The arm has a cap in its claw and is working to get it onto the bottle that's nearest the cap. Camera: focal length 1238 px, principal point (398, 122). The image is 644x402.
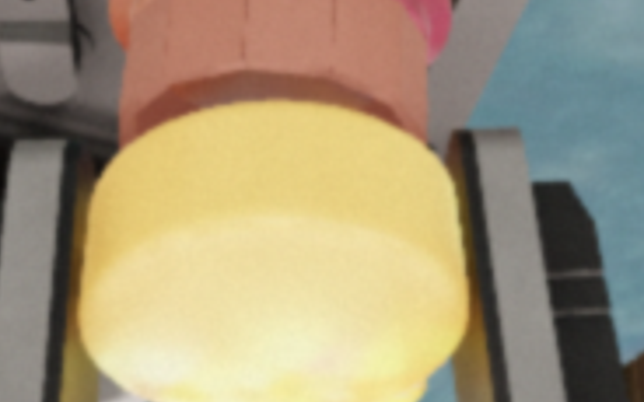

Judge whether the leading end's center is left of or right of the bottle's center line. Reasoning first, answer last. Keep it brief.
Leading end at (278, 205), bottle at (272, 149)
Gap along the axis ≈ 5.2 mm
Pushed straight on, it lands at (281, 162)
Its miss has a component of 10.2 px right
Scale that way ≈ 9.25 px/mm
Offset = 10.2 / 9.25 = 1.1 mm
Answer: right
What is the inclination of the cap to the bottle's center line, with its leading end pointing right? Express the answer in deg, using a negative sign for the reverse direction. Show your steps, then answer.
Leading end at (278, 205)
10 mm back along its center line: (280, 284)
If it were straight, that would be at (272, 291)
The difference has a component of 7.7 px right
At about 9.77 px/mm, that's 7.7 / 9.77 = 0.8 mm
Its rear end leans asin(0.8 / 10) = 5° that way, so its leading end points left
Answer: -5
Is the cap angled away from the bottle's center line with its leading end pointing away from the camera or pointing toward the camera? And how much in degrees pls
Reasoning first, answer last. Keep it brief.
If it were straight, the cap would be seen about 63° from end-on
It's seen about 54° from end-on
Its rear end leans 63 - 54 = 9° toward the camera, so its leading end points away from the camera
Answer: away, 9°
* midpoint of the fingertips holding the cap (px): (274, 220)
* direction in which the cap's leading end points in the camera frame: [-0.08, -0.77, 0.64]
